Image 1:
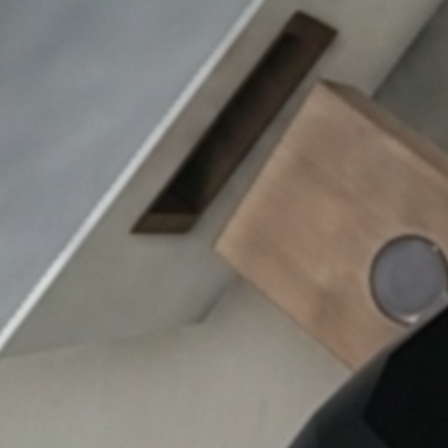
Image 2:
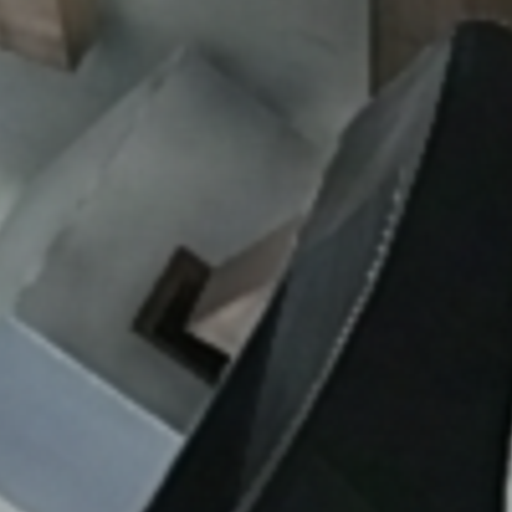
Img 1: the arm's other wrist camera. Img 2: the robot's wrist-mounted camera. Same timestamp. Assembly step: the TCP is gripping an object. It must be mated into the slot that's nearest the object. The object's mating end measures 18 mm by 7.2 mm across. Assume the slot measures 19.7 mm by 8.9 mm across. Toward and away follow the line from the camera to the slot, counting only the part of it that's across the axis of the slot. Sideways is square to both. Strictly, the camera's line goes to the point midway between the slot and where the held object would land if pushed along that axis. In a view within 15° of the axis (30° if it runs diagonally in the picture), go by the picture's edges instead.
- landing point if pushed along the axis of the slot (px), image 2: (252, 355)
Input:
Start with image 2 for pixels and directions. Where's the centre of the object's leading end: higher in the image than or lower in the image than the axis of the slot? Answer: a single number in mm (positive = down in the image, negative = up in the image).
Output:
0
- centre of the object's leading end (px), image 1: (282, 164)
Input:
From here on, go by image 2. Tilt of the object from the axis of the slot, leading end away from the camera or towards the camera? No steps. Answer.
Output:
away
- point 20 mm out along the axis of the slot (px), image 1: (405, 264)
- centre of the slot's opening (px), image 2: (251, 354)
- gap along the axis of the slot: 5 mm
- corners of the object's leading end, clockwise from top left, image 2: (214, 266), (367, 354), (340, 417), (183, 329)
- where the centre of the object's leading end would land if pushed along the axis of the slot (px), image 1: (239, 128)
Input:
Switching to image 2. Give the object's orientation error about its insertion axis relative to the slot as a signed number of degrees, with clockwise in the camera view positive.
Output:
-5.0°
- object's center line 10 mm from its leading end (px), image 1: (365, 228)
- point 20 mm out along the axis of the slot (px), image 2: (347, 304)
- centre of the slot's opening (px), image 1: (240, 126)
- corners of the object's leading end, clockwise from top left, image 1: (316, 75), (352, 84), (250, 246), (206, 249)
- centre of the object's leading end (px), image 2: (277, 342)
